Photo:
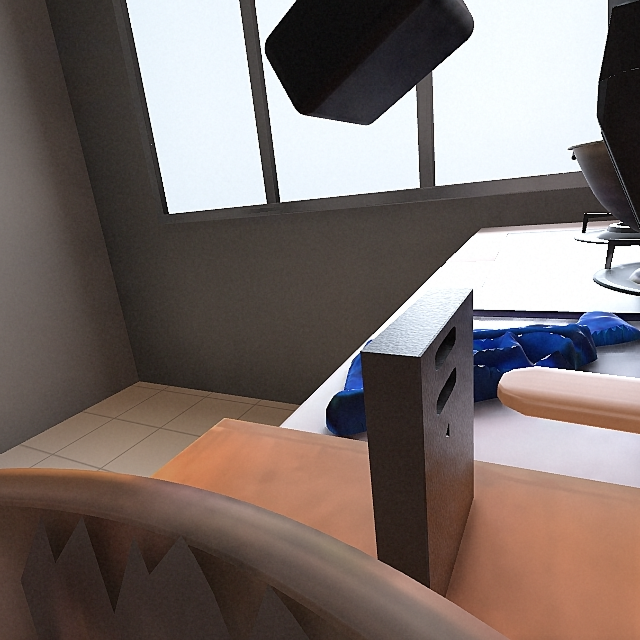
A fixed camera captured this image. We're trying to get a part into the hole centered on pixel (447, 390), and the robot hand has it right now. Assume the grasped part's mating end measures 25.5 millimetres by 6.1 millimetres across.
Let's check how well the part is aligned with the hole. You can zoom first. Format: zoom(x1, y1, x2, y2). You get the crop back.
zoom(370, 280, 640, 550)
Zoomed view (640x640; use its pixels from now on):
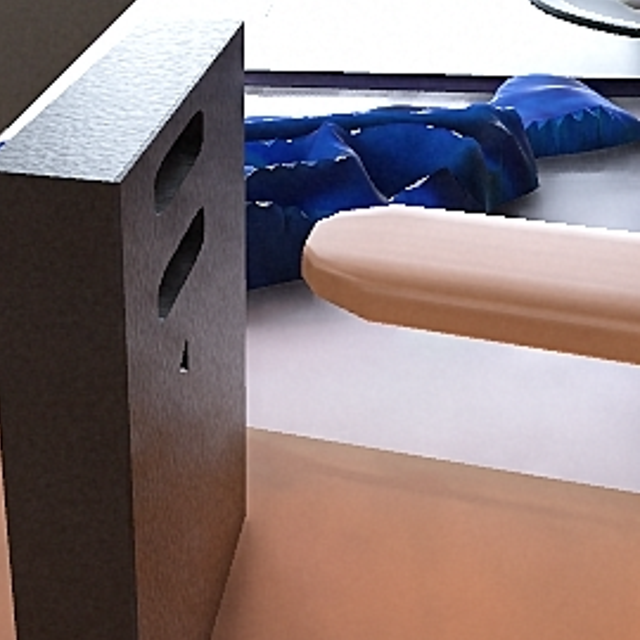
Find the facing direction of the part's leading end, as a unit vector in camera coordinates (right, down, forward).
[-0.84, -0.04, 0.55]
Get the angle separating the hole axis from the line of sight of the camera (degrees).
78°
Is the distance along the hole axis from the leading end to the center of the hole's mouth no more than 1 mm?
No
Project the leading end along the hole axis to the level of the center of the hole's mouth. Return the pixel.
(178, 233)
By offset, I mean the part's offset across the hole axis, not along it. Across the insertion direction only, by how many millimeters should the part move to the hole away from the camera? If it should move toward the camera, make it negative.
+4.2 mm
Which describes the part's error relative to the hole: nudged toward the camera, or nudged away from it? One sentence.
It's nudged toward the camera.
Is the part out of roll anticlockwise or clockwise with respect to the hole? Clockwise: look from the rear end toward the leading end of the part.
Clockwise
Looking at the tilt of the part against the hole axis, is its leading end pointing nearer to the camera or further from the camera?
Further
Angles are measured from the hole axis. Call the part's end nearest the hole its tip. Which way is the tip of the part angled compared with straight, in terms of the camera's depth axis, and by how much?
Away from the camera, 4°
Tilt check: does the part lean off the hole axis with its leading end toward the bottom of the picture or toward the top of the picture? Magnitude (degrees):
0°
